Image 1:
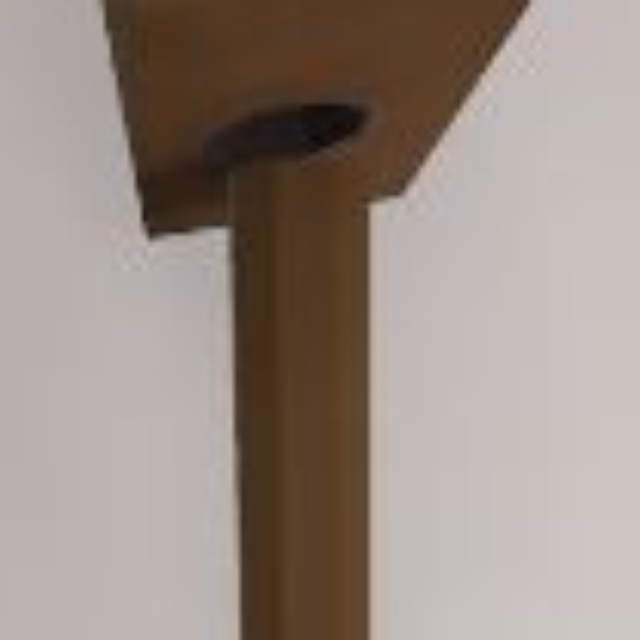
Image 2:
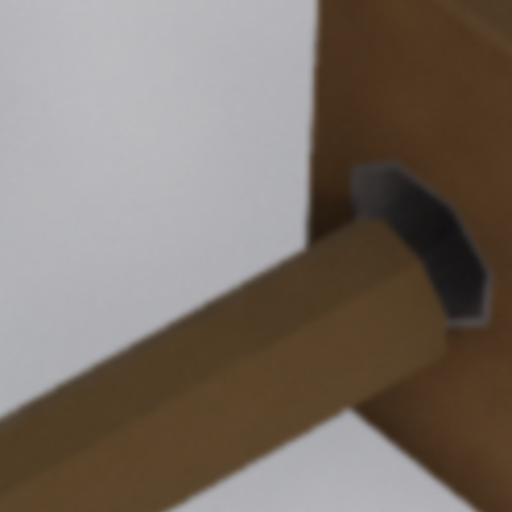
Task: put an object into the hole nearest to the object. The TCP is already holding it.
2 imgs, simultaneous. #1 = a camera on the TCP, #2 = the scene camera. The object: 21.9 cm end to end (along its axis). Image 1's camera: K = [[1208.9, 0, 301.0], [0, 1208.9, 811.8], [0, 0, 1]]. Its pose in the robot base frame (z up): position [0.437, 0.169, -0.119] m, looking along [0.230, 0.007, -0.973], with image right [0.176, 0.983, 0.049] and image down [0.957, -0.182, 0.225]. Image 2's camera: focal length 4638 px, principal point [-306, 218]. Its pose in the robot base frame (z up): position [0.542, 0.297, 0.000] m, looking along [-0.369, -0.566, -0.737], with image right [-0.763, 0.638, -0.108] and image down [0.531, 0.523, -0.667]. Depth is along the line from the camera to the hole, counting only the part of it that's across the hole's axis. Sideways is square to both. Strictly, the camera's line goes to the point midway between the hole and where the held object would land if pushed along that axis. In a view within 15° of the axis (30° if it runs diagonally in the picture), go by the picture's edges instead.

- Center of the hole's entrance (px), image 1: [286, 135]
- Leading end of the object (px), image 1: [297, 177]
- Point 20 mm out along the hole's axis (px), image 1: [342, 475]
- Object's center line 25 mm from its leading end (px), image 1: [303, 588]
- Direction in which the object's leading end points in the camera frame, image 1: [-0.01, -0.97, -0.24]
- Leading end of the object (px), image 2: [400, 286]
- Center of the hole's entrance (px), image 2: [420, 245]
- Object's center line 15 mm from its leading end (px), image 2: [181, 409]
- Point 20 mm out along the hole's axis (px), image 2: [163, 439]
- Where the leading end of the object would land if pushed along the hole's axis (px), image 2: [425, 268]
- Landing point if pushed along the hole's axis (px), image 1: [292, 142]
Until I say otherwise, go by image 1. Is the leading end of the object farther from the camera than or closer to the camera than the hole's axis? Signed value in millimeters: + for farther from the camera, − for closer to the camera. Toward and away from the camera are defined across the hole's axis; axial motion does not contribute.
+2
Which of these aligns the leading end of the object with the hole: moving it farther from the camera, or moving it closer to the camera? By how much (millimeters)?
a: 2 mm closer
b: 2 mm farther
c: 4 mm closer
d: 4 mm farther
a
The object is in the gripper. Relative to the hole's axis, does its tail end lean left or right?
Left
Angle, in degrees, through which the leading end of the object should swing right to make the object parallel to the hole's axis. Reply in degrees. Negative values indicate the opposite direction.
-9
